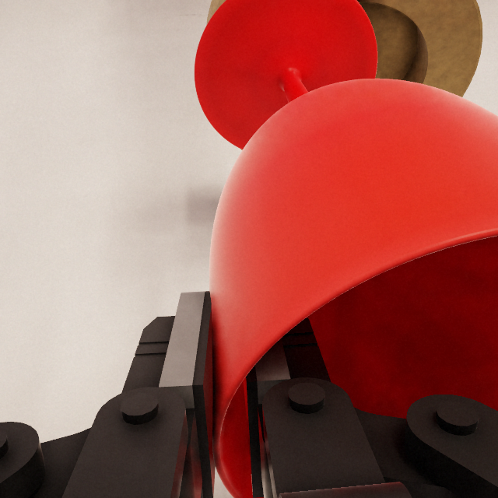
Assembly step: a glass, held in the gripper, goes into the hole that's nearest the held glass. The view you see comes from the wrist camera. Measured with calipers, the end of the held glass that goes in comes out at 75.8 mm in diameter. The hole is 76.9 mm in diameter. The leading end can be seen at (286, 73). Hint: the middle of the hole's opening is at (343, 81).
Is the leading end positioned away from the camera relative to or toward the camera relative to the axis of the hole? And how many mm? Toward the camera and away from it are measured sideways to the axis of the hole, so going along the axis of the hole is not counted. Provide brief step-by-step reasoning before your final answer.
Leading end at (286, 73), hole at (343, 81)
Gap along the axis ≈ 16.3 mm
Pushed straight in, it lands at (281, 49)
Its miss has a component of 48.3 px toward the camera
Scale that way ≈ 1.87 px/mm
Offset = 48.3 / 1.87 = 25.8 mm
Answer: 25.8 mm toward
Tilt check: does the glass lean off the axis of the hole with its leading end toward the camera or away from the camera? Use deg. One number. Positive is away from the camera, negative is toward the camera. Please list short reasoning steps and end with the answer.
Leading end at (286, 73)
50 mm back along its center line: (312, 125)
If it were straight, that would be at (302, 160)
The difference has a component of 26.3 px toward the camera
At about 2.07 px/mm, that's 26.3 / 2.07 = 12.7 mm
Its rear end leans asin(12.7 / 50) = 15° that way, so its leading end points away from the camera
Answer: 15
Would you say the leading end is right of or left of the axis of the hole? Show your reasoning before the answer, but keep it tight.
Leading end at (286, 73), hole at (343, 81)
Gap along the axis ≈ 16.3 mm
Pushed straight in, it lands at (281, 49)
Its miss has a component of 52.1 px left
Scale that way ≈ 2.29 px/mm
Offset = 52.1 / 2.29 = 22.8 mm
Answer: Left
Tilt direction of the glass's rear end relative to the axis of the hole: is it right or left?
Right
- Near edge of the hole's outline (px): (328, 6)
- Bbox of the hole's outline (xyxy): [260, 2, 427, 143]
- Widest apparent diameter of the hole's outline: 175 px
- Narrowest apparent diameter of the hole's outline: 133 px
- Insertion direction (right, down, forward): [-0.08, -0.81, 0.58]
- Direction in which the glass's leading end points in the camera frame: [-0.12, -0.61, 0.78]
